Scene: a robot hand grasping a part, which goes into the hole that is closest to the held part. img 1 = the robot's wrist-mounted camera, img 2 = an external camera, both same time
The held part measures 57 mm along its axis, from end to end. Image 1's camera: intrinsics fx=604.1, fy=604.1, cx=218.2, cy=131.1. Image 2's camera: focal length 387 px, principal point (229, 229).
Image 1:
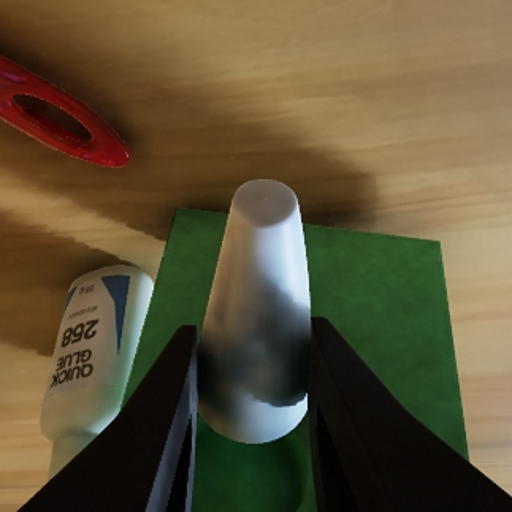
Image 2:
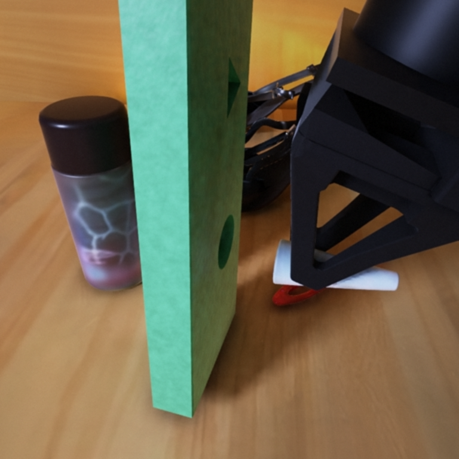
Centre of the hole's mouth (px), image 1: (241, 465)
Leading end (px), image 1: (250, 386)
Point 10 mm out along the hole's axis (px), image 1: (243, 448)
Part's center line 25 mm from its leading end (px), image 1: (255, 321)
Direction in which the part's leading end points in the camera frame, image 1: [0.00, 0.73, 0.68]
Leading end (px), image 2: (277, 260)
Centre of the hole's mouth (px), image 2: (226, 241)
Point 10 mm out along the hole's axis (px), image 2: (245, 245)
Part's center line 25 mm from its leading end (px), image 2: (328, 269)
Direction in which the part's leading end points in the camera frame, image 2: [-0.96, -0.15, 0.22]
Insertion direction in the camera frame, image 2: [-0.96, -0.16, 0.22]
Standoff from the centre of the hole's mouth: 26 mm
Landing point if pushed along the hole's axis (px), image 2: (226, 251)
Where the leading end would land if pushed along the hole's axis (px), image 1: (245, 439)
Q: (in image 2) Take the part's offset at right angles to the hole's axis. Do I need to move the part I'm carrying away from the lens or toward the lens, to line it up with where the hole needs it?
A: I need to move it toward the lens.
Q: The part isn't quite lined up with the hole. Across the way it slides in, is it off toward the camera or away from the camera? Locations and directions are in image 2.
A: away
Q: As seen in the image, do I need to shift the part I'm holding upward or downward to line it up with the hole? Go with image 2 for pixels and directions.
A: upward
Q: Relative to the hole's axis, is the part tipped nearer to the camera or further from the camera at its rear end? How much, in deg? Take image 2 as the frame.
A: 0 degrees
